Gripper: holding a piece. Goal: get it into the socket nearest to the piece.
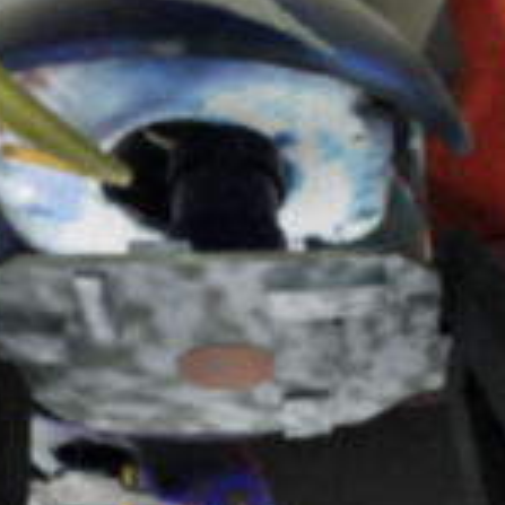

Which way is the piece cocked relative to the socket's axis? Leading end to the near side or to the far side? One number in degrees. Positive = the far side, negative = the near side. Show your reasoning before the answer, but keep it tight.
If it were straight, the piece would be seen about 45° from end-on
It's seen about 45° from end-on
Its rear end leans 45 - 45 = 0°
Answer: 0
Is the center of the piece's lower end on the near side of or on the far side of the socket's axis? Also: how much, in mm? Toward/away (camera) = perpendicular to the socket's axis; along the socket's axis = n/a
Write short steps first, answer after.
Leading end at (226, 163), socket at (185, 180)
Gap along the axis ≈ 0.3 mm
Pushed straight in, it lands at (226, 161)
Its miss has a component of 19.3 px to the near side
Scale that way ≈ 4.78 px/mm
Offset = 19.3 / 4.78 = 4.0 mm
Answer: 4.0 mm to the near side
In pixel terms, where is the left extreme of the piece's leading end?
(168, 160)
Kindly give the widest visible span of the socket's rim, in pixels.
164
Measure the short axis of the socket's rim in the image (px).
110
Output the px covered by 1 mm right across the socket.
6.9
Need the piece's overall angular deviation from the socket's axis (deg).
1
